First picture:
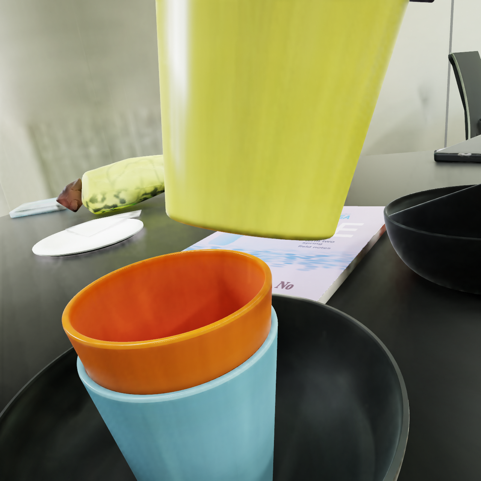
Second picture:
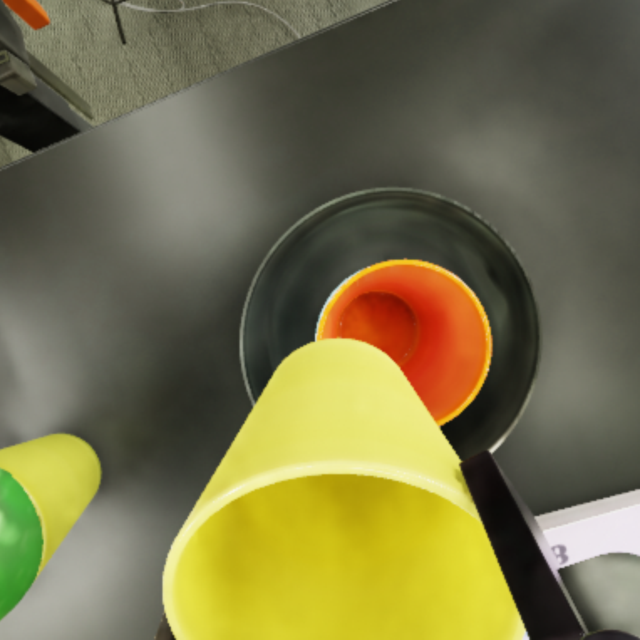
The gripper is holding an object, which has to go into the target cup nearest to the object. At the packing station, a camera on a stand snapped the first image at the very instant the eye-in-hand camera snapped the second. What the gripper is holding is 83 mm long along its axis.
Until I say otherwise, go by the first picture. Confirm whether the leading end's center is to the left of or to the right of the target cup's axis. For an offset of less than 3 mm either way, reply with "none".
Right
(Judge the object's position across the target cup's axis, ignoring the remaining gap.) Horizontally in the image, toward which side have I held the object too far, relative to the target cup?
The right.
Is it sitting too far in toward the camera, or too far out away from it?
Too far in toward the camera
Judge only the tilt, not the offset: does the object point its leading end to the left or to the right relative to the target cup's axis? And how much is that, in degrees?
Left, 17°
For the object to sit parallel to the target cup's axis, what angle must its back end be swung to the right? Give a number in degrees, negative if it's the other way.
-17
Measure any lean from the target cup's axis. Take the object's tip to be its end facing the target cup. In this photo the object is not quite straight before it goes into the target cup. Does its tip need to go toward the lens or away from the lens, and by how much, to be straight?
Away from the lens, 8°
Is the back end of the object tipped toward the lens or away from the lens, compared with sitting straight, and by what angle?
Away from the lens, 8°
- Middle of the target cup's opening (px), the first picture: (170, 285)
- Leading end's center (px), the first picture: (249, 225)
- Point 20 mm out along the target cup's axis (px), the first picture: (159, 236)
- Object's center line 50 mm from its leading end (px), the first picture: (270, 67)
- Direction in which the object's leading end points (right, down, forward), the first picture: [-0.13, 0.98, 0.15]
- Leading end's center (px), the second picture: (338, 400)
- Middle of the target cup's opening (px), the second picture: (404, 347)
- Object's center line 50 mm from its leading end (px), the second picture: (340, 496)
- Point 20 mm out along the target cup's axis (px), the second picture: (414, 354)
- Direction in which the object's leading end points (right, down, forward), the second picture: [0.05, -0.34, 0.94]
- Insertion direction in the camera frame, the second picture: [0.01, -0.03, 1.00]
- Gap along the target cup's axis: 22.6 mm
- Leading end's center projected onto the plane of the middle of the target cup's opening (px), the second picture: (335, 387)
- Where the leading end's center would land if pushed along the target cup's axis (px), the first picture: (258, 287)
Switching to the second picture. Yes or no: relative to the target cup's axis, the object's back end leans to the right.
No
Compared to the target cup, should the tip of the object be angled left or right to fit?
Left.
